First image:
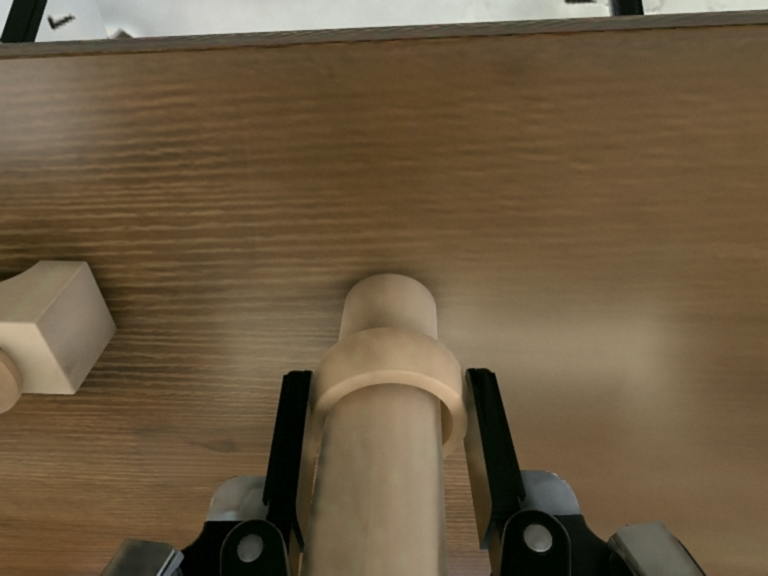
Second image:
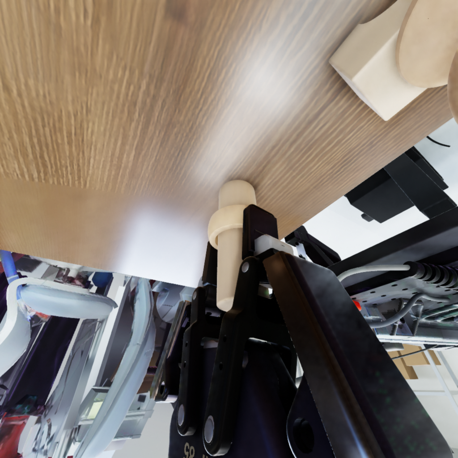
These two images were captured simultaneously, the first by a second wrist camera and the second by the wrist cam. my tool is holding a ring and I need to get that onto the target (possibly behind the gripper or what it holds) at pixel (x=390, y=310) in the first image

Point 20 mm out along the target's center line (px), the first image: [387, 355]
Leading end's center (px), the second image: [237, 222]
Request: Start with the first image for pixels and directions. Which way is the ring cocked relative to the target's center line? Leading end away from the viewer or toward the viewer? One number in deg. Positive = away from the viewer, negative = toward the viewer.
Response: 2
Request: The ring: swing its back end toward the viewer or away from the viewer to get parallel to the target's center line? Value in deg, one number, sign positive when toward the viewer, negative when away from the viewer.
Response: -2
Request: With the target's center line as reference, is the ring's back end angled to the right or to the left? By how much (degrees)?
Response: Right, 4°
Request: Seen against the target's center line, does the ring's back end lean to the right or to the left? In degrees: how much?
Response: Right, 4°
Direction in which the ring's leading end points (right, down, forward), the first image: [-0.02, -0.60, 0.80]
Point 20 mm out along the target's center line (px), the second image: [237, 212]
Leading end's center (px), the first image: [387, 381]
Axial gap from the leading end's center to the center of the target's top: 29 mm
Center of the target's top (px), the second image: [236, 194]
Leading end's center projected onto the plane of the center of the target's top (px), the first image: [391, 311]
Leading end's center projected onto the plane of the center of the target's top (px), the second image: [236, 194]
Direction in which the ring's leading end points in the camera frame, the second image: [-0.01, -0.83, 0.55]
